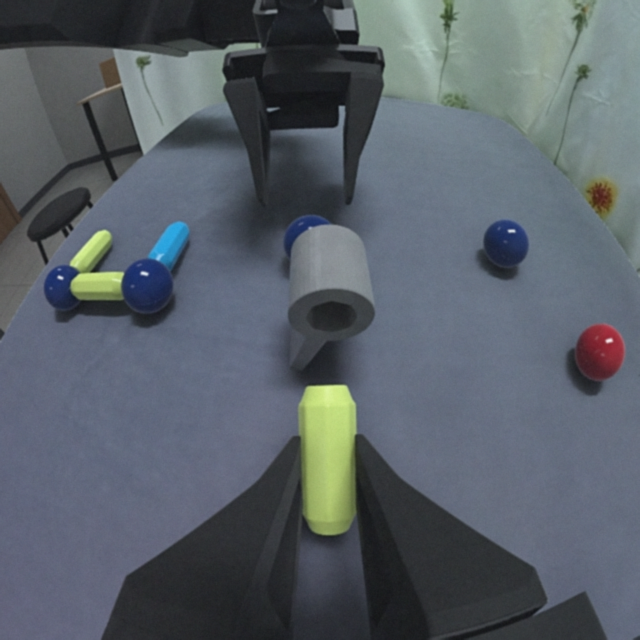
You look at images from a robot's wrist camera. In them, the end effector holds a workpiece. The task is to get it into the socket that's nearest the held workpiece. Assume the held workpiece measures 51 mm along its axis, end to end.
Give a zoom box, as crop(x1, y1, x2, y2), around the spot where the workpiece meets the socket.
crop(170, 170, 550, 550)
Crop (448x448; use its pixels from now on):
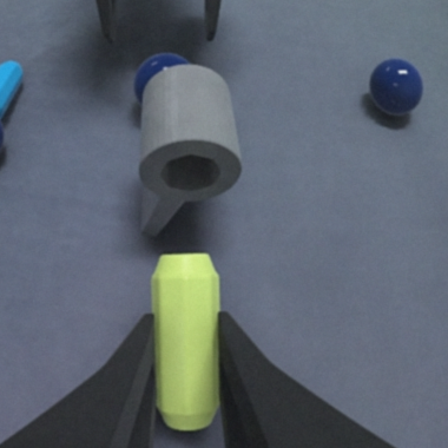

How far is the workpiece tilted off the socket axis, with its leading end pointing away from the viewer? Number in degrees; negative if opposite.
-23

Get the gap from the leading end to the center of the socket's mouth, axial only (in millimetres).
28.7

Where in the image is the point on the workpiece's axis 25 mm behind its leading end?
(186, 339)

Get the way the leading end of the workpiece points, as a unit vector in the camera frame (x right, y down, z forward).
[-0.02, -0.97, 0.22]

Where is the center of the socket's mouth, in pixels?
(190, 174)

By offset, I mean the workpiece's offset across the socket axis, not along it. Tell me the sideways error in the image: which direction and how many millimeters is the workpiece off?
Left, 3.0 mm

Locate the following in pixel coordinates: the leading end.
(184, 254)

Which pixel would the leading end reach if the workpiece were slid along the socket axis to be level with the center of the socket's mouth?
(181, 174)

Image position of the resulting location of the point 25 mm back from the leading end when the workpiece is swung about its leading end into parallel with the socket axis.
(187, 340)

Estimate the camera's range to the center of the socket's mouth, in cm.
12.2 cm

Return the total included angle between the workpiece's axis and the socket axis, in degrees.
23
